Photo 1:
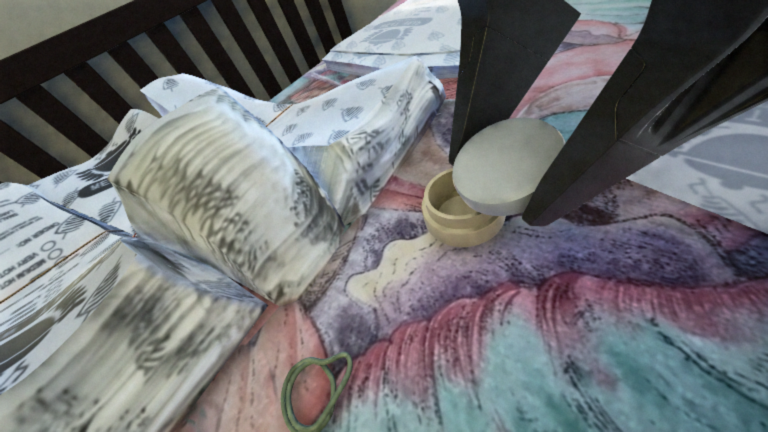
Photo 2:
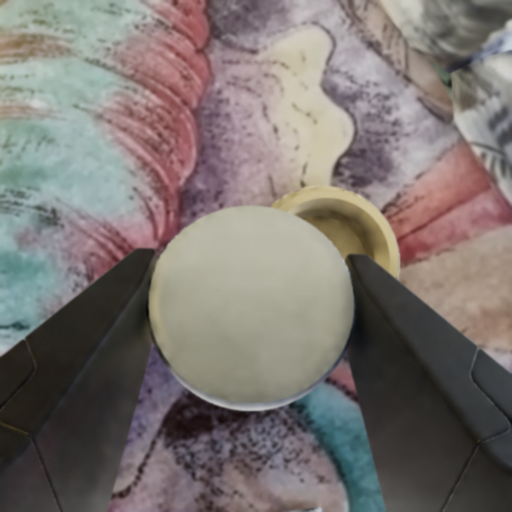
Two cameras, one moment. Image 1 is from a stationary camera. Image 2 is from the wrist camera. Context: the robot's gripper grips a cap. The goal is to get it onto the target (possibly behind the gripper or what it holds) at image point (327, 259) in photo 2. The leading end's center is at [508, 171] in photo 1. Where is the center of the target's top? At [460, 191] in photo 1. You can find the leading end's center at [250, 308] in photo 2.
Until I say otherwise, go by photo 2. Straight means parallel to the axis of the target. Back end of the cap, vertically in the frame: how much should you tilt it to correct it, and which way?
18°, down

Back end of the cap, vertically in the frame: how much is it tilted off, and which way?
18°, up

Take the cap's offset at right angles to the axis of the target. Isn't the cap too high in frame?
No

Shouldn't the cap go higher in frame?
Yes
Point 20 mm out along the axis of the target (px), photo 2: [342, 252]
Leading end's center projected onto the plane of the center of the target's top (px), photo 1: [507, 200]
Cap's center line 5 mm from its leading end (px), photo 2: [251, 301]

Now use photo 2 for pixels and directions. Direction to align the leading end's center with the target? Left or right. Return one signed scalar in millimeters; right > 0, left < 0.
18

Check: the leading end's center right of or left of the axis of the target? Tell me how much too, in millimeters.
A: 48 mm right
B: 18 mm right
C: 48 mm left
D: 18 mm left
D
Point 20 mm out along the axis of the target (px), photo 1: [455, 156]
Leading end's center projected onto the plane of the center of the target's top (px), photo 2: [251, 306]

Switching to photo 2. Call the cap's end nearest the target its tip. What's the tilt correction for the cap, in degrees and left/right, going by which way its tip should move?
2° right
